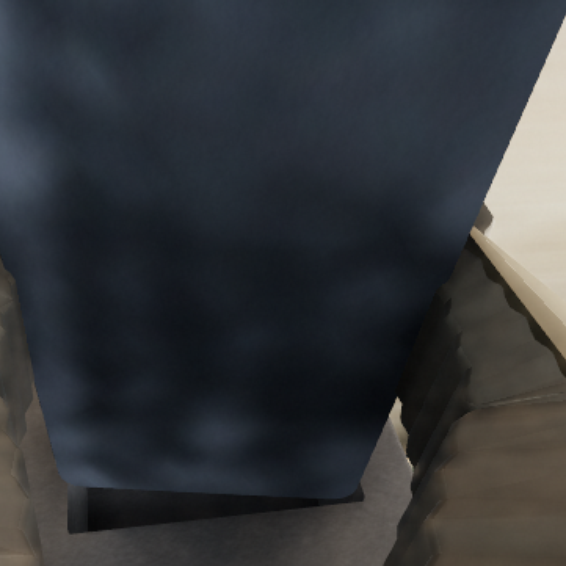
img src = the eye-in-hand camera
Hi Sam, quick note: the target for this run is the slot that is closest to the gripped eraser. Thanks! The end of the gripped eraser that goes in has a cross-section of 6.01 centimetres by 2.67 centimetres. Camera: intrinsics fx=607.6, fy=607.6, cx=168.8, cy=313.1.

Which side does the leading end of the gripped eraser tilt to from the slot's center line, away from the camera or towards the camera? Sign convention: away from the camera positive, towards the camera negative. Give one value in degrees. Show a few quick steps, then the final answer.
If it were straight, the gripped eraser would be seen about 32° from end-on
It's seen about 36° from end-on
Its tail end leans 36 - 32 = 4° away from the camera, so its leading end points towards the camera
So: -4

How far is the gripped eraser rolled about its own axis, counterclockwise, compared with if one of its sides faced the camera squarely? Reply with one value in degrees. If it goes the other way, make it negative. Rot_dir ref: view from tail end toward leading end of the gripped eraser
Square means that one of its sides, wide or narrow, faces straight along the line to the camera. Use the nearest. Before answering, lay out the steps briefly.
Across its leading end, its midline runs from [77, 434] to [337, 446]
Square to the camera, that would run from [78, 429] to [338, 451]
So it's rolled about 3° counterclockwise
So: 3

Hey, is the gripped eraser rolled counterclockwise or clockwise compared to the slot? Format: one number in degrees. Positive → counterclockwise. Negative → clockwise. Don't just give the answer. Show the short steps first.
Across its leading end, its midline runs from [77, 434] to [337, 446]
Matched to the slot, that would run from [75, 451] to [333, 429]
So it's rolled about 9° clockwise
So: -9

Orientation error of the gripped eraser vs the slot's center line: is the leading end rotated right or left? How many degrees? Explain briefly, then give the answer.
Leading end at [206, 440]
50 mm back along its center line: [219, 252]
If it were straight, that would be at [213, 267]
The difference has a component of 6.1 px right
At about 6.4 px/mm, that's 6.1 / 6.4 = 1.0 mm
Its tail end leans asin(1.0 / 50) = 1° that way, so its leading end points left
So: 1° left
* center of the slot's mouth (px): [208, 456]
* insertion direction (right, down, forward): [0.02, 0.69, 0.73]
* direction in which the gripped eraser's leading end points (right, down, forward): [0.00, 0.74, 0.67]
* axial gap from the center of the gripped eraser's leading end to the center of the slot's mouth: 5.5 mm
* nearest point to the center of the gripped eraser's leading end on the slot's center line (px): [209, 443]
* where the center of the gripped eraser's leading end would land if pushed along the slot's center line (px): [206, 453]
